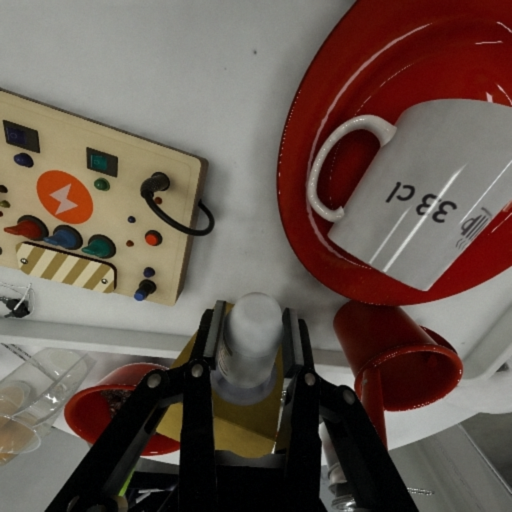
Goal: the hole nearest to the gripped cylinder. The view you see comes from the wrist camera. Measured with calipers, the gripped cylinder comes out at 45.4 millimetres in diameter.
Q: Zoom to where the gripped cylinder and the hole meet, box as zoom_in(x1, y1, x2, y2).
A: zoom_in(150, 250, 340, 440)
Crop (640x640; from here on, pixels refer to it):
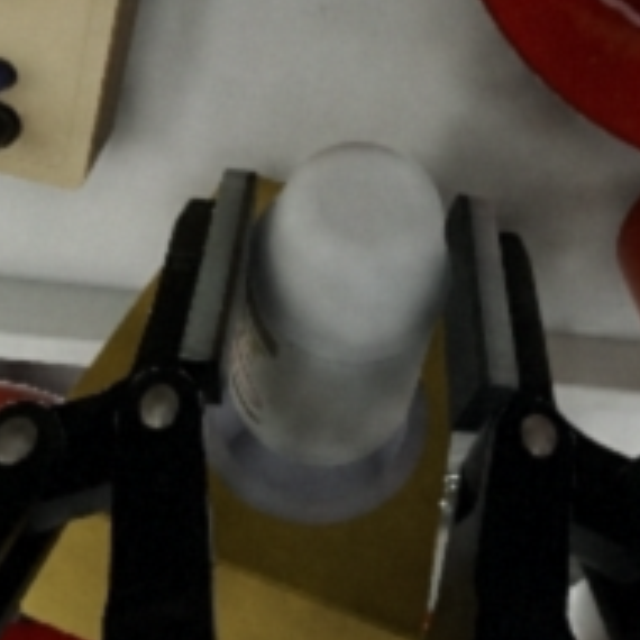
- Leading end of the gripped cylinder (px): (323, 358)
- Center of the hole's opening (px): (313, 396)
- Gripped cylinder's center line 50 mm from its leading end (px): (351, 253)
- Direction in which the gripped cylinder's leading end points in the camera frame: [-0.14, 0.74, 0.66]
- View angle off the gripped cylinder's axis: 22.2°
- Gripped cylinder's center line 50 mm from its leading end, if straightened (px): (352, 195)
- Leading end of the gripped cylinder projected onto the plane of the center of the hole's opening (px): (318, 384)

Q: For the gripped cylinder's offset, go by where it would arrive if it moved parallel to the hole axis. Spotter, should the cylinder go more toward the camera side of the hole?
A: Yes

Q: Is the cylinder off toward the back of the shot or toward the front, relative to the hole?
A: Toward the back

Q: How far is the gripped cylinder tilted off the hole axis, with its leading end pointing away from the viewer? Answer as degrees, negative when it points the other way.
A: 16.7

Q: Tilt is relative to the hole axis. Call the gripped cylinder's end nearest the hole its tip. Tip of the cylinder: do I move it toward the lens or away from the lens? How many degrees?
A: Toward the lens, 16.7°
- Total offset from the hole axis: 4 mm
